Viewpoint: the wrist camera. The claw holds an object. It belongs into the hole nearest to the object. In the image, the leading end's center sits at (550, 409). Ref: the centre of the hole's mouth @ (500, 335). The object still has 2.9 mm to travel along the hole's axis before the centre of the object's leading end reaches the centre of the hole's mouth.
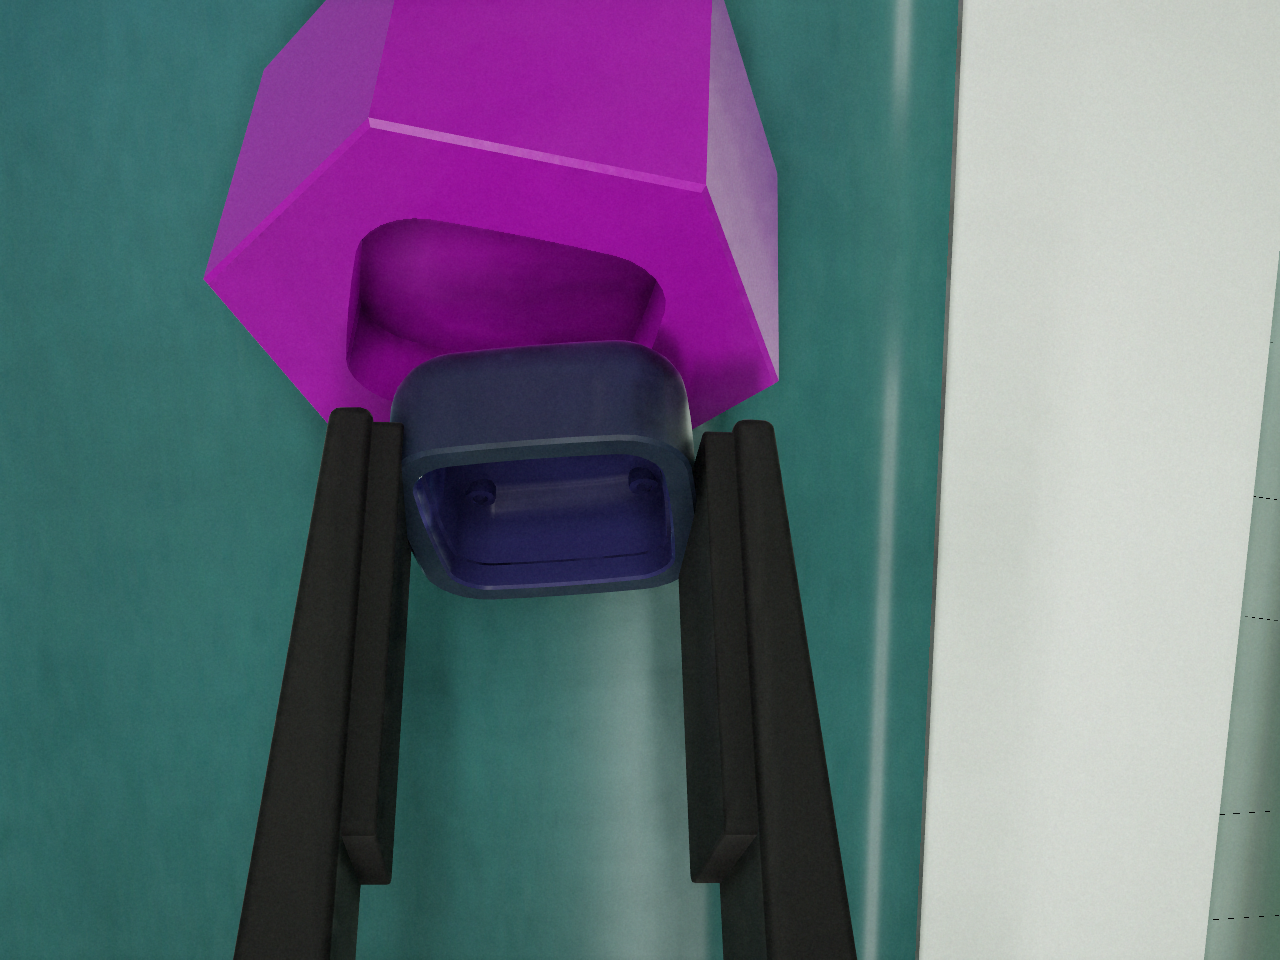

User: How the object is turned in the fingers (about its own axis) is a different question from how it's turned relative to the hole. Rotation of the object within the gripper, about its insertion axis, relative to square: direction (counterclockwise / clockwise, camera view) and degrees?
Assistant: counterclockwise, 11°

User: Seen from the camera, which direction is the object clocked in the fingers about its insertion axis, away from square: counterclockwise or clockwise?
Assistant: counterclockwise
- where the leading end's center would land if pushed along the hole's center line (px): (552, 388)
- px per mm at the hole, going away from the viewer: 5.8
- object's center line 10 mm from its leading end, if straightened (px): (542, 485)

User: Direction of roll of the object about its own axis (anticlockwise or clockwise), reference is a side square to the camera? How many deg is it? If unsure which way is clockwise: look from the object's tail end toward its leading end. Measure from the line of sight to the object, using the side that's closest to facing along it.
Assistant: 9 degrees anticlockwise

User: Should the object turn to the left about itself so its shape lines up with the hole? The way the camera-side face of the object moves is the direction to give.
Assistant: no

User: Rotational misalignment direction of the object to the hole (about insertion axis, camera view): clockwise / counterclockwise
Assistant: counterclockwise

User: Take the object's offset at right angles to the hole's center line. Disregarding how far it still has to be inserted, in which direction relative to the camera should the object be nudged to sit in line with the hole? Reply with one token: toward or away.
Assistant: toward

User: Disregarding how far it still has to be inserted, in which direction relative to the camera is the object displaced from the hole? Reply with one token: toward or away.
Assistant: away

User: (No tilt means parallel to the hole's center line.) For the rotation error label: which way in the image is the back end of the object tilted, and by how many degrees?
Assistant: Right, 5°

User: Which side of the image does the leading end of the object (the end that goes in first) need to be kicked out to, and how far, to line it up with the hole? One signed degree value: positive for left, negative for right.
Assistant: -5°
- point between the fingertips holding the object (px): (550, 475)

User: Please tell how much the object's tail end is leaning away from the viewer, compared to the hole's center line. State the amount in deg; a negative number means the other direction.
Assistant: -1

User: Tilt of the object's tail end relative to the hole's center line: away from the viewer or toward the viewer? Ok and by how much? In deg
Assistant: 1 degree toward
